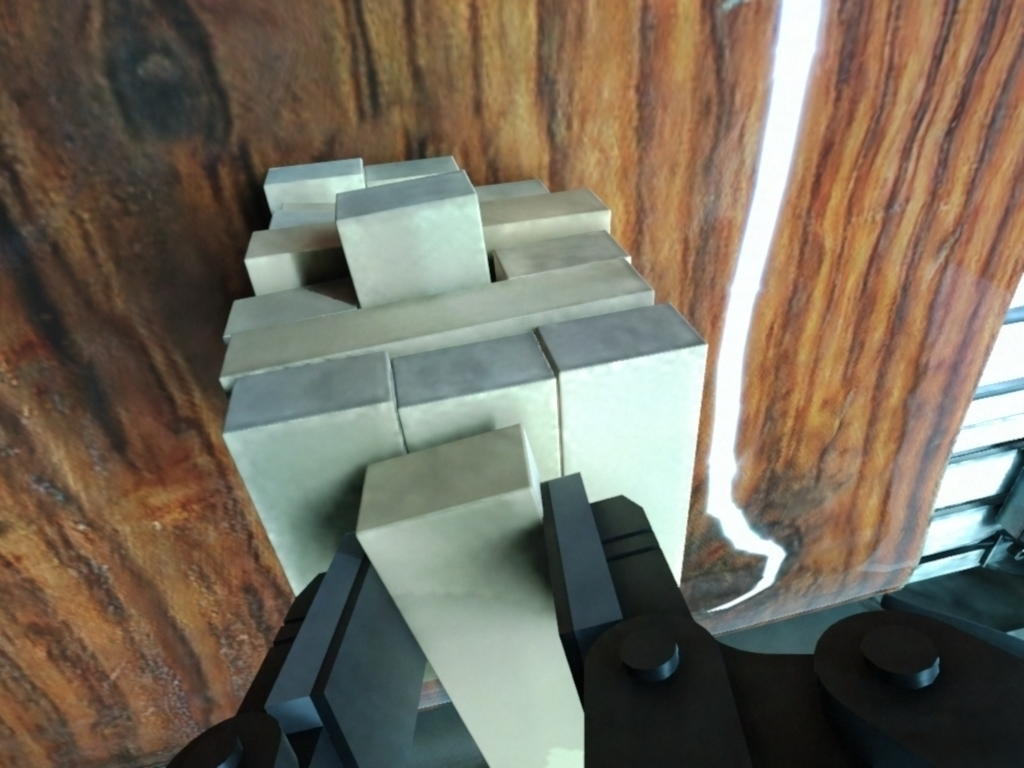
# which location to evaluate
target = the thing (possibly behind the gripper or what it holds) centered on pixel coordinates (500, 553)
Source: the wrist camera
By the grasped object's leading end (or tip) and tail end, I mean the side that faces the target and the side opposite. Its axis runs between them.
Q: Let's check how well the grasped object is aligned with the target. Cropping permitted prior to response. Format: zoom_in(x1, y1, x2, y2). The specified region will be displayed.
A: zoom_in(120, 168, 720, 768)
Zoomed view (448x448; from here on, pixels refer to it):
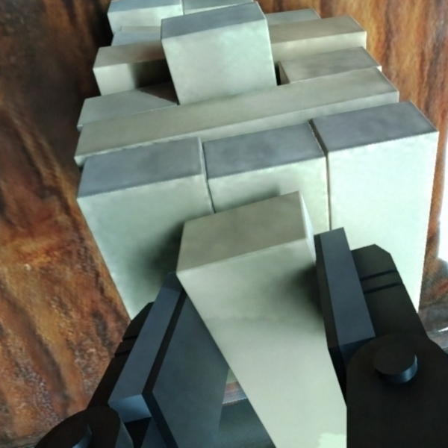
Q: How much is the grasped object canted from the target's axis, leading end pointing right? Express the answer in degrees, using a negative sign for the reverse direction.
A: 7
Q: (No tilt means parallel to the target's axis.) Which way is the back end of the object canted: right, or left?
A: It's canted left.
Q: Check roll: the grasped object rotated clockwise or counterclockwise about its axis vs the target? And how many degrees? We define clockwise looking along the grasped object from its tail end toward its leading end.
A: Counterclockwise, 10°
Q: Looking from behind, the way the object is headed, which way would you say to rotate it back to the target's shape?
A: Clockwise.
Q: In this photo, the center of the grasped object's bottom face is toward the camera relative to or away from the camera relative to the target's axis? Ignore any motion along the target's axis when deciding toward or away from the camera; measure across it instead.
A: Away
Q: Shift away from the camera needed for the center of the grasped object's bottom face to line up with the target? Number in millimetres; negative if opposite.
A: -4.6
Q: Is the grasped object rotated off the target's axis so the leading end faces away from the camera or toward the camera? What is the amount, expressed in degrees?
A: Away, 4°
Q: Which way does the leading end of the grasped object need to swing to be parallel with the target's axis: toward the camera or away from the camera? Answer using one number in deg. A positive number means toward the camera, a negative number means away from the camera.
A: 4
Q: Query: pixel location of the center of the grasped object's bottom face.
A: (290, 321)
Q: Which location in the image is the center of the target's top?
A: (283, 288)
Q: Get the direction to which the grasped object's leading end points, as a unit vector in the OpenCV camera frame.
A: [-0.08, -0.53, 0.85]
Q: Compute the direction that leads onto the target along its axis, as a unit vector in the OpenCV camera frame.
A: [-0.21, -0.56, 0.80]
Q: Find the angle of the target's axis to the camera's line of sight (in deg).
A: 51°
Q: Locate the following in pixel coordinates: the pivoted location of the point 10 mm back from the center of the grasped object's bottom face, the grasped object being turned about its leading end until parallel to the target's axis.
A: (299, 357)
